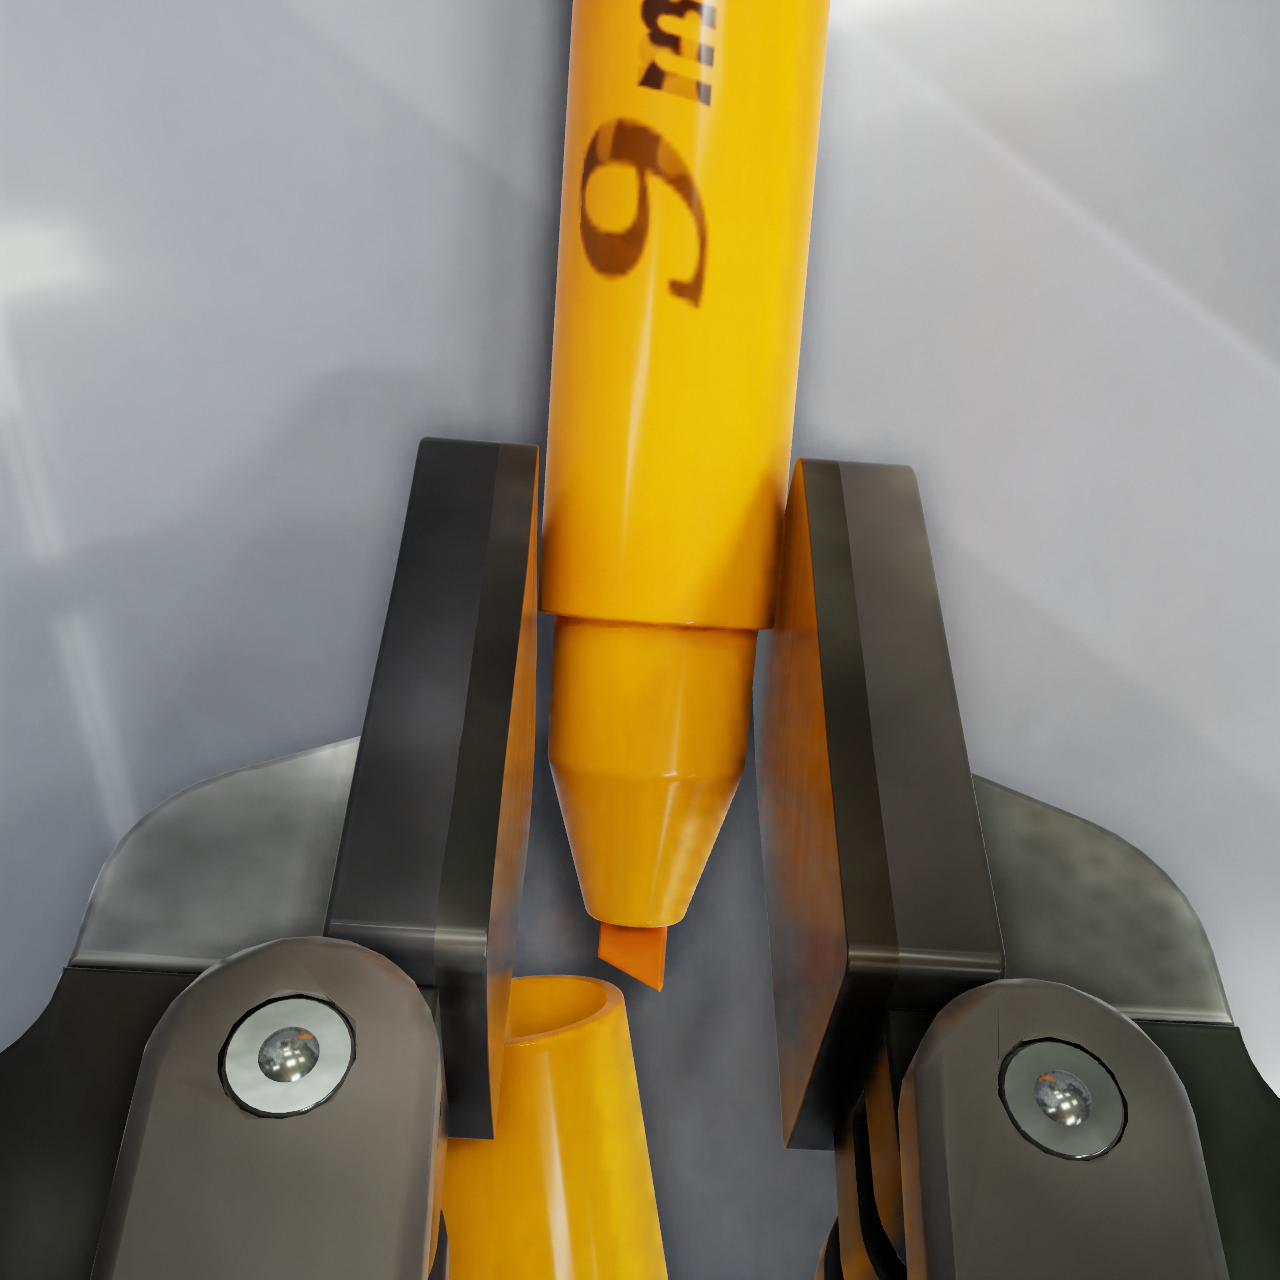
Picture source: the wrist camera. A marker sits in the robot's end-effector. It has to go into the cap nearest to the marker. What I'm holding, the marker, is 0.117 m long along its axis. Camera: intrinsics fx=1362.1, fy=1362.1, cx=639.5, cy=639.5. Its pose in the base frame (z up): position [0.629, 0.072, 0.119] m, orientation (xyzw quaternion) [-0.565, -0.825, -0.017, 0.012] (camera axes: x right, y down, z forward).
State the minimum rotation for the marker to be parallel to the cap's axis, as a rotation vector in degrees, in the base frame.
[1, 0, 10]
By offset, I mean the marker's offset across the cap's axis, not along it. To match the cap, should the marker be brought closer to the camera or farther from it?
Farther
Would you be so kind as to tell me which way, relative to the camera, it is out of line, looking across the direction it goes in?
Toward the camera
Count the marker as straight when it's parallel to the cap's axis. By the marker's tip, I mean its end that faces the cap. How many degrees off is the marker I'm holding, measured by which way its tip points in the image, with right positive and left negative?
-10°
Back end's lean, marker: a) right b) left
a
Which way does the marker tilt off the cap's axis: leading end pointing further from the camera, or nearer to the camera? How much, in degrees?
Further, 1 deg
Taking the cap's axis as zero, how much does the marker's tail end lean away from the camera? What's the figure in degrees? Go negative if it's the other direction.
-1
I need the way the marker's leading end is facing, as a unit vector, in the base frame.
[0.95, 0.30, -0.04]
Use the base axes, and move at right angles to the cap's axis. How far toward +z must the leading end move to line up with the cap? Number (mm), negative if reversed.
-3
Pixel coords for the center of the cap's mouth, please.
(515, 1007)
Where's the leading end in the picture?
(637, 986)
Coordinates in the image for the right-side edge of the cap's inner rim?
(608, 995)
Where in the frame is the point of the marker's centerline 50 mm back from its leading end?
(689, 275)
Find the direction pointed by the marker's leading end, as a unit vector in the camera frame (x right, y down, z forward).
[-0.07, 1.00, 0.05]
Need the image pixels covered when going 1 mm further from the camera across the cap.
4.2
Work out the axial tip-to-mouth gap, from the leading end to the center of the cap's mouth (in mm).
1 mm
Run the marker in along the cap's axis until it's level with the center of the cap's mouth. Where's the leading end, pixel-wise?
(639, 1006)
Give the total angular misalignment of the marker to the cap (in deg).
10 deg
